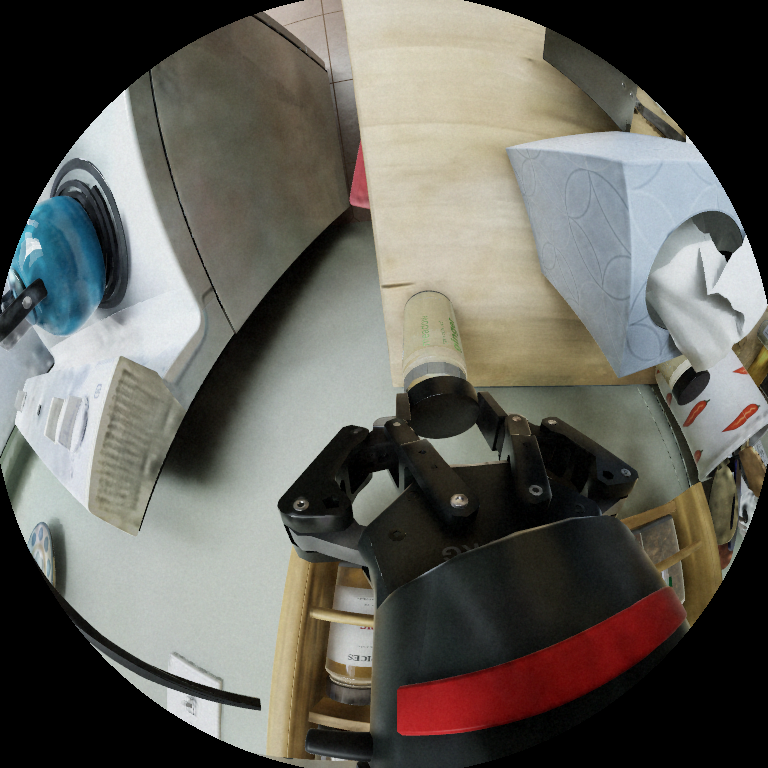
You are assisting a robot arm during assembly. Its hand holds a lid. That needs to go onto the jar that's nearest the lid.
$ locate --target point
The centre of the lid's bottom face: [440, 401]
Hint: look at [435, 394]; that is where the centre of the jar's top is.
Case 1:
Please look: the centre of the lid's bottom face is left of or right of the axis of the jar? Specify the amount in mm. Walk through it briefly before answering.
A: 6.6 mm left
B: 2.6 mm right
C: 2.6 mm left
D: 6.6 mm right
Leading end at [440, 401], jar at [435, 394]
Gap along the axis ≈ 4.2 mm
Pushed straight on, it lands at [440, 396]
Its miss has a component of 3.9 px right
Scale that way ≈ 1.5 px/mm
Offset = 3.9 / 1.5 = 2.6 mm
=> B
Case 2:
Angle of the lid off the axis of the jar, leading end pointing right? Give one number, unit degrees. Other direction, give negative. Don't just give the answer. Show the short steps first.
Leading end at [440, 401]
10 mm back along its center line: [442, 413]
If it were straight, that would be at [441, 414]
The difference has a component of 1.2 px right
At about 1.56 px/mm, that's 1.2 / 1.56 = 0.8 mm
Its tail end leans asin(0.8 / 10) = 5° that way, so its leading end points left
=> -5
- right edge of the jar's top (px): [467, 391]
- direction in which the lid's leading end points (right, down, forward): [0.01, -0.72, 0.69]
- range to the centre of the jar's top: 17.9 cm
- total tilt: 4 degrees
